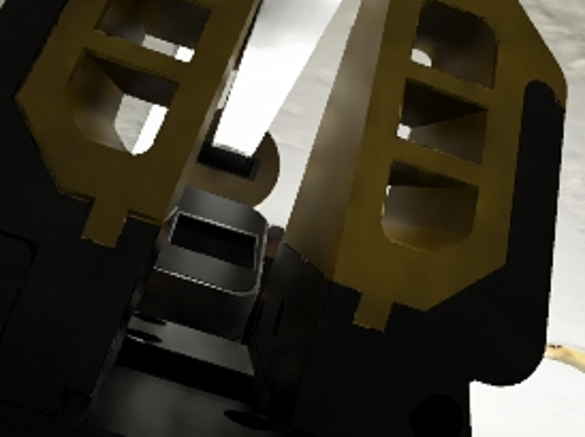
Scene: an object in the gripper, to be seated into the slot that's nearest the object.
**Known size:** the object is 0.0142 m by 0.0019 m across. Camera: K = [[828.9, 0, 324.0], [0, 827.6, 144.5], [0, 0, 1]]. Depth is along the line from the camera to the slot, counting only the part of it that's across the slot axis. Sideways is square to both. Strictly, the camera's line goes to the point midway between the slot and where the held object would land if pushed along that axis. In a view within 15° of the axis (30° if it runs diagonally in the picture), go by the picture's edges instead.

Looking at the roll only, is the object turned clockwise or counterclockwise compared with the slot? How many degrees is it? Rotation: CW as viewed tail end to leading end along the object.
counterclockwise, 1 degree
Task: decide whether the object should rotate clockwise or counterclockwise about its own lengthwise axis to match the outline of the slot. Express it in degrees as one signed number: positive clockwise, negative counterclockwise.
1
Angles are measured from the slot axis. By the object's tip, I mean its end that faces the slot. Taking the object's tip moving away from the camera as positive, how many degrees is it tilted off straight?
6°
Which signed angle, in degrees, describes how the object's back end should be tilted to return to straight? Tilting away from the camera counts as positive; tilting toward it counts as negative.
+6°
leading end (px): [232, 148]
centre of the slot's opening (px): [225, 160]
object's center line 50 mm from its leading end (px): [250, 108]
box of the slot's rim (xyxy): [195, 142, 254, 178]
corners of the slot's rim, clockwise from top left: [201, 142], [254, 159], [249, 178], [195, 161]
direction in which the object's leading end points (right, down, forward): [-0.21, 0.23, 0.95]
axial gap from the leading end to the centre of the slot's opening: 9 mm
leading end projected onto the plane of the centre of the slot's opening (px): [228, 156]
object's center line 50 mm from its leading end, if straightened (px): [258, 94]
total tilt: 6 degrees
